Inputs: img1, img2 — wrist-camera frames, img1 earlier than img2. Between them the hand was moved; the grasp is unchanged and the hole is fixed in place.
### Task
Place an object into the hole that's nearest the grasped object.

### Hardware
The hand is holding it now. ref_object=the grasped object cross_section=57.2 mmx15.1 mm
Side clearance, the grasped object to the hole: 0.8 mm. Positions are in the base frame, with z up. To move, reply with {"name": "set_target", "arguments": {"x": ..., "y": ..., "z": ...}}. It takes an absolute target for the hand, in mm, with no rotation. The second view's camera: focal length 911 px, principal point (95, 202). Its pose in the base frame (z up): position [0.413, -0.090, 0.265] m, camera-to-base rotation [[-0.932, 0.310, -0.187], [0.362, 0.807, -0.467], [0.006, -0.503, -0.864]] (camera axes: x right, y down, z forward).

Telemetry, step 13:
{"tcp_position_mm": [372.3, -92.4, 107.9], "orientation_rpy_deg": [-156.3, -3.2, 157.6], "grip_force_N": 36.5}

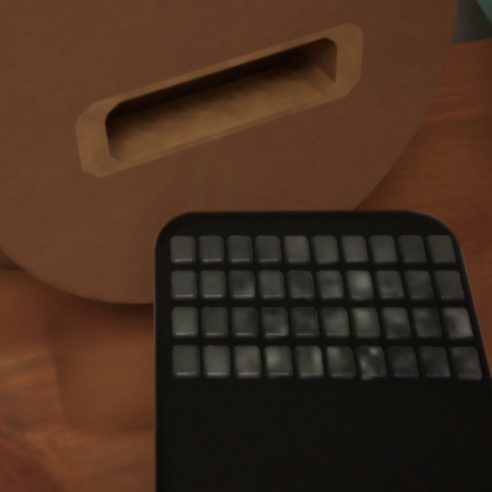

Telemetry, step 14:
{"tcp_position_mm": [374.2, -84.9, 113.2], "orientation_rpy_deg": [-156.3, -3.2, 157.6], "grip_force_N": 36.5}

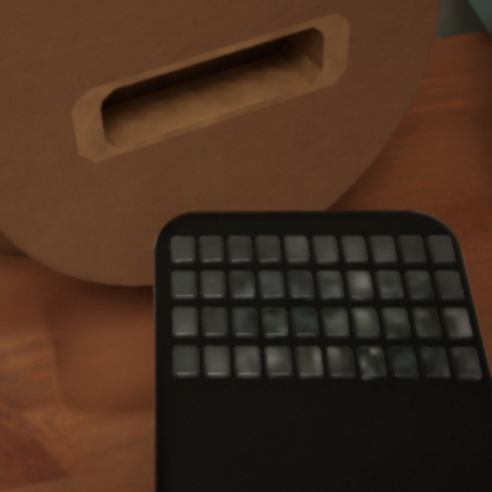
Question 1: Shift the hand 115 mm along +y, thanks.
{"name": "set_target", "arguments": {"x": 374.2, "y": 30.1, "z": 113.2}}
